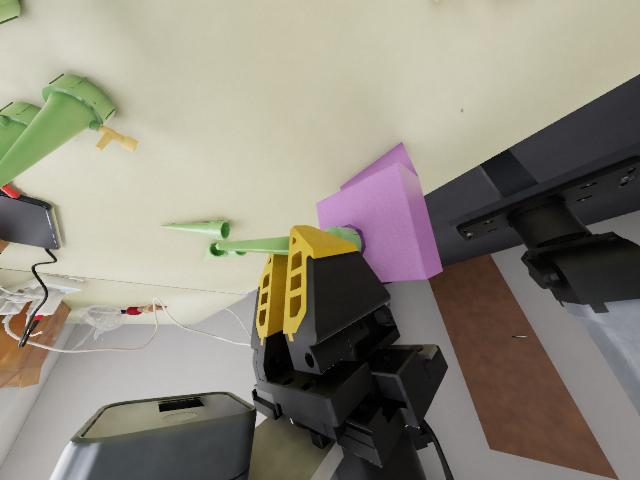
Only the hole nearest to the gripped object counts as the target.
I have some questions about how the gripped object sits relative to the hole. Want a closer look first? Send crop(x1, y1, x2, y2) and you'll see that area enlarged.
crop(220, 120, 430, 330)
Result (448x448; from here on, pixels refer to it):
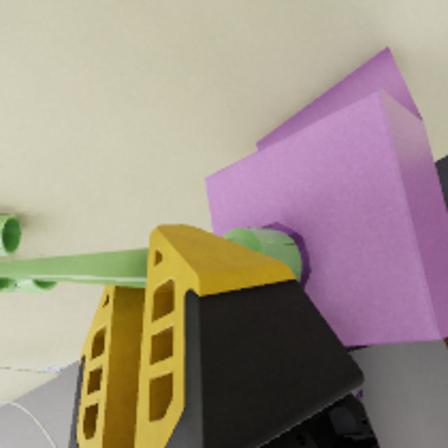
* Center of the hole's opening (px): [272, 265]
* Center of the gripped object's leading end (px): [273, 266]
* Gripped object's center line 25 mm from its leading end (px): [228, 266]
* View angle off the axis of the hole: 36°
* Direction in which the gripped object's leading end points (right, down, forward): [0.77, 0.01, 0.64]
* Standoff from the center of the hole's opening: 4 mm
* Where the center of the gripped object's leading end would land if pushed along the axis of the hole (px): [278, 266]
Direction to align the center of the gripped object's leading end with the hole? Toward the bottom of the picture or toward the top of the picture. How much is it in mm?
0 mm
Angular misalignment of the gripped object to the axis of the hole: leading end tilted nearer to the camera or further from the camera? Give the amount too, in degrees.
6° nearer
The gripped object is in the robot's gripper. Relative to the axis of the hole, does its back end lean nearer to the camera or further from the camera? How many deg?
6° further
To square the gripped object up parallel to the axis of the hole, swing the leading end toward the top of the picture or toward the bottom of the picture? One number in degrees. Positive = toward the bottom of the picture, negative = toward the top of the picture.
0
